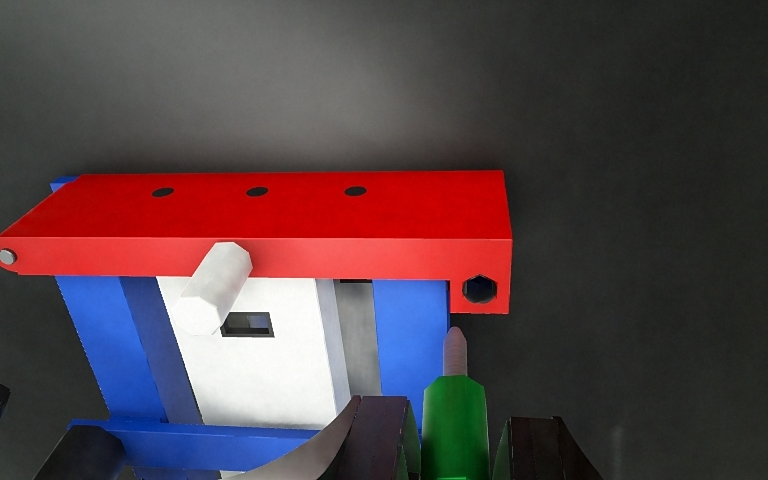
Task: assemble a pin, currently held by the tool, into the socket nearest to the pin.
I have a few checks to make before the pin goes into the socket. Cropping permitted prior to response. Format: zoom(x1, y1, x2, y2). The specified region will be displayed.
zoom(360, 240, 580, 460)
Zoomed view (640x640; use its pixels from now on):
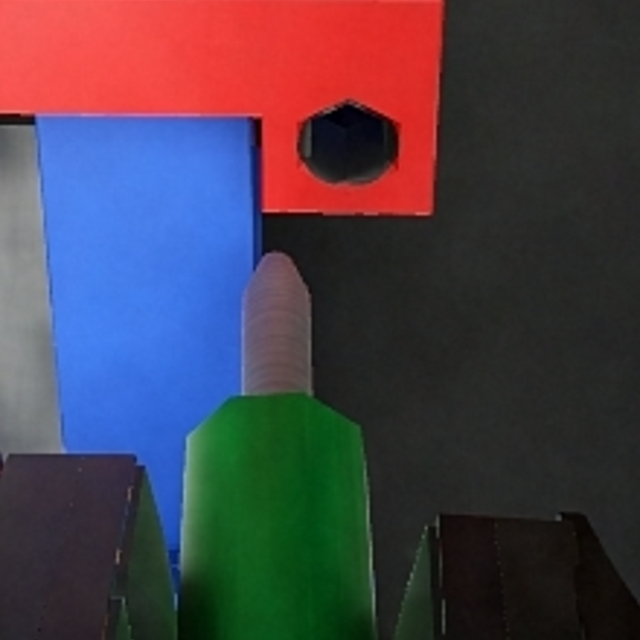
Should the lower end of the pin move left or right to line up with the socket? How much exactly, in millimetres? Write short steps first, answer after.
Leading end at (276, 262), socket at (347, 146)
Gap along the axis ≈ 5.9 mm
Pushed straight in, it lands at (276, 223)
Its miss has a component of 71.9 px left
Scale that way ≈ 10.68 px/mm
Offset = 71.9 / 10.68 = 6.7 mm
Answer: 6.7 mm right
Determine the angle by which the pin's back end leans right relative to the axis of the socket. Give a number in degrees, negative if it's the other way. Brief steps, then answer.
Leading end at (276, 262)
30 mm back along its center line: (277, 506)
If it were straight, that would be at (272, 505)
The difference has a component of 4.9 px right
At about 12.78 px/mm, that's 4.9 / 12.78 = 0.4 mm
Its back end leans asin(0.4 / 30) = 1° that way, so its leading end points left
Answer: 1
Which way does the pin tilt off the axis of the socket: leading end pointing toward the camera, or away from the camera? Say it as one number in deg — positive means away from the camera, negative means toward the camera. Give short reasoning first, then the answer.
Leading end at (276, 262)
30 mm back along its center line: (277, 506)
If it were straight, that would be at (272, 505)
The difference has a component of 1.1 px away from the camera
At about 9.08 px/mm, that's 1.1 / 9.08 = 0.1 mm
Its back end leans asin(0.1 / 30) = 0° that way
Answer: 0
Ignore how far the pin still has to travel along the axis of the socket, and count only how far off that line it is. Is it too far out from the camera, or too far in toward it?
Too far out from the camera, 9.0 mm.
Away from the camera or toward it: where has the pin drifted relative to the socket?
Away from it
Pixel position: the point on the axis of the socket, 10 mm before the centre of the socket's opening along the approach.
(350, 212)
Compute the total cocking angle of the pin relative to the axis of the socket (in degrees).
1
